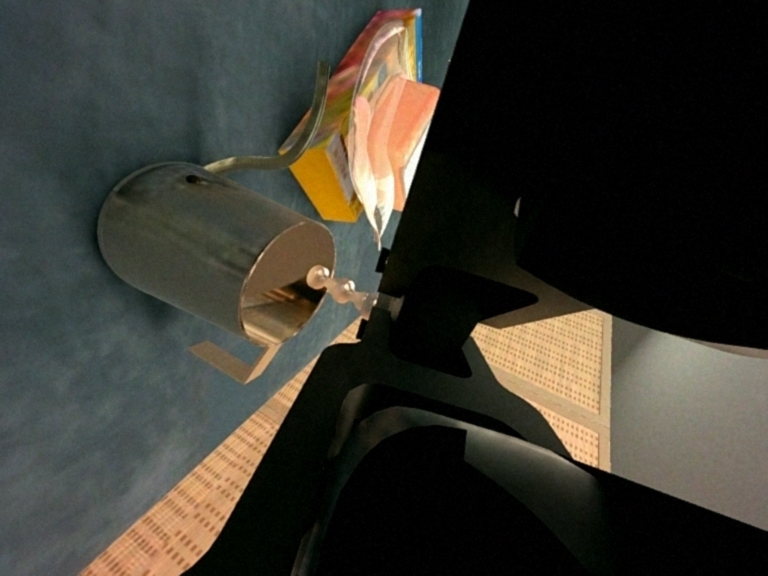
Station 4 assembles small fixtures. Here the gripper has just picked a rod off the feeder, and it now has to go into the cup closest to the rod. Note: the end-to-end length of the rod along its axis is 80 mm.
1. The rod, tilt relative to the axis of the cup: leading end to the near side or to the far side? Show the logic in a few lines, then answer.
Leading end at [314, 275]
30 mm back along its center line: [363, 301]
If it were straight, that would be at [368, 299]
The difference has a component of 2.6 px to the near side
At about 0.67 px/mm, that's 2.6 / 0.67 = 3.9 mm
Its rear end leans asin(3.9 / 30) = 7° that way, so its leading end points to the far side
=> far side
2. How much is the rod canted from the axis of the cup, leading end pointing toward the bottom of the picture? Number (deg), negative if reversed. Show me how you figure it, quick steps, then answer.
Leading end at [314, 275]
30 mm back along its center line: [363, 301]
If it were straight, that would be at [368, 299]
The difference has a component of 3.6 px toward the bottom of the picture
At about 2.22 px/mm, that's 3.6 / 2.22 = 1.6 mm
Its rear end leans asin(1.6 / 30) = 3° that way, so its leading end points toward the top of the picture
=> -3
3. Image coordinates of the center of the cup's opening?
[297, 286]
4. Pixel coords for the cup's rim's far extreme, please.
[324, 296]
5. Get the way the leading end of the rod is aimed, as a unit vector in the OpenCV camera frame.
[-0.83, -0.41, 0.39]
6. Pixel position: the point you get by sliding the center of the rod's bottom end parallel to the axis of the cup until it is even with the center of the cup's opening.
[305, 271]
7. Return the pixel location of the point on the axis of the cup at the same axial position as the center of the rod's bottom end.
[307, 290]
